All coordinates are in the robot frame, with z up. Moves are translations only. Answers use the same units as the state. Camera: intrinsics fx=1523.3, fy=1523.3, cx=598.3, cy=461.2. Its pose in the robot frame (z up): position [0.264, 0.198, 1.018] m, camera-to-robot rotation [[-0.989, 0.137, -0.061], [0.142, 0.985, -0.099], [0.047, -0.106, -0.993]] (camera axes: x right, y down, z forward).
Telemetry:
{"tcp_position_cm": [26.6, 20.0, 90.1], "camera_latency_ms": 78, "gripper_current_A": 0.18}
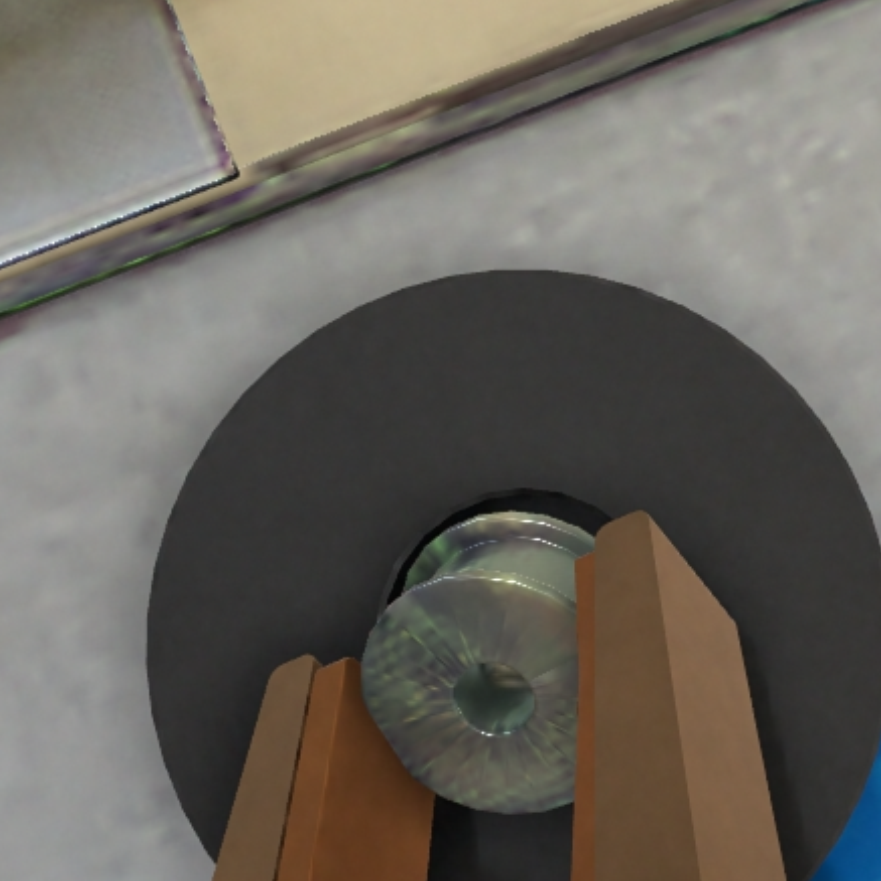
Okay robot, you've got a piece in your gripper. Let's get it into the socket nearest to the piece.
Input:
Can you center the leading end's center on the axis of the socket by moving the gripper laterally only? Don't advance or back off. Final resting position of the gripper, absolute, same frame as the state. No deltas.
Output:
[26.6, 20.1, 90.1]
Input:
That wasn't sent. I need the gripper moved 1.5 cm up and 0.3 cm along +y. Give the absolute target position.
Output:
[26.6, 20.3, 91.6]
